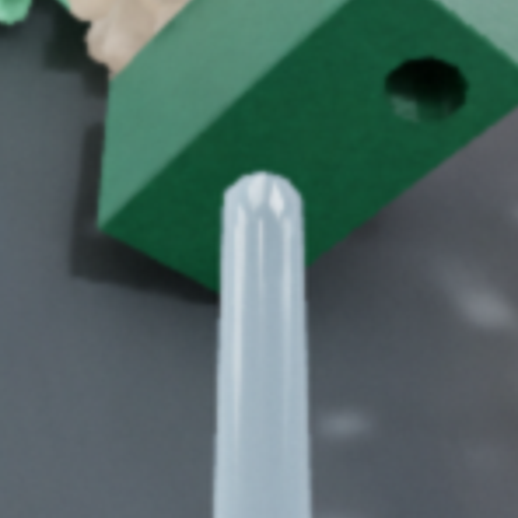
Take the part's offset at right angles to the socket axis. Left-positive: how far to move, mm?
-15.5 mm
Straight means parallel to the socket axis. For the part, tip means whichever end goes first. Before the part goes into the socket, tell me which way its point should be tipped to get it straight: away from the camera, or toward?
Toward
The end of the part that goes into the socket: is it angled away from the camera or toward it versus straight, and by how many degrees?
Away from the camera, 4°
